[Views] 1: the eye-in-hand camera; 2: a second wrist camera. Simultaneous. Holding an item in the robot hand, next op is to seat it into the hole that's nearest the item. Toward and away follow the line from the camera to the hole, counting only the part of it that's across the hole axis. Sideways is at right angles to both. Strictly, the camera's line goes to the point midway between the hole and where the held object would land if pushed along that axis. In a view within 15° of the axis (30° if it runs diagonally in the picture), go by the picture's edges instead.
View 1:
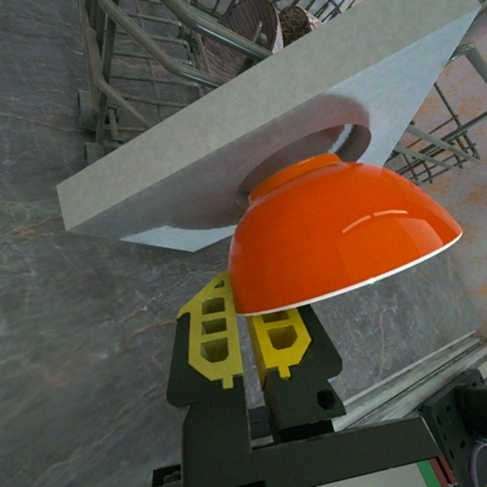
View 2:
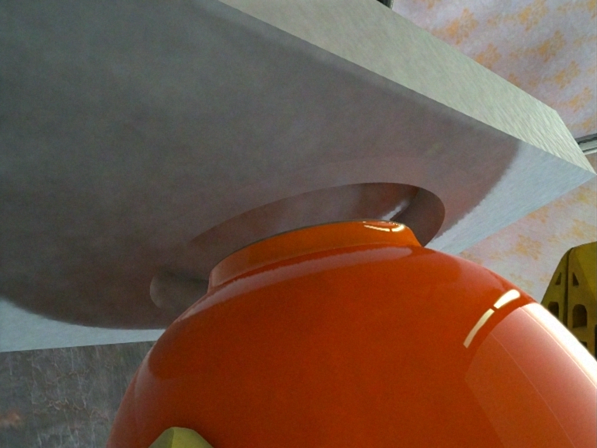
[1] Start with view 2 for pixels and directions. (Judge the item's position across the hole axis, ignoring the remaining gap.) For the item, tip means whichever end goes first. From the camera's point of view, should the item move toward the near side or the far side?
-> Toward the far side.

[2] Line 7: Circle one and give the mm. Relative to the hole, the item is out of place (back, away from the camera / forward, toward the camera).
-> Forward, toward the camera, 11 mm

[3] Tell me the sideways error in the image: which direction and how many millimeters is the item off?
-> Right, 3 mm

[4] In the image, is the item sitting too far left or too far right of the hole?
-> Right

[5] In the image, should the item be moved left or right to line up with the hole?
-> Left

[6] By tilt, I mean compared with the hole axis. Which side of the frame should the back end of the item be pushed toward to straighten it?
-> Right

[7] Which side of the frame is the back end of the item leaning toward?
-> Left

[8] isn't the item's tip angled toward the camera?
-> yes

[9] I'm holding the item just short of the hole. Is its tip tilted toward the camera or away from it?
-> Toward the camera.
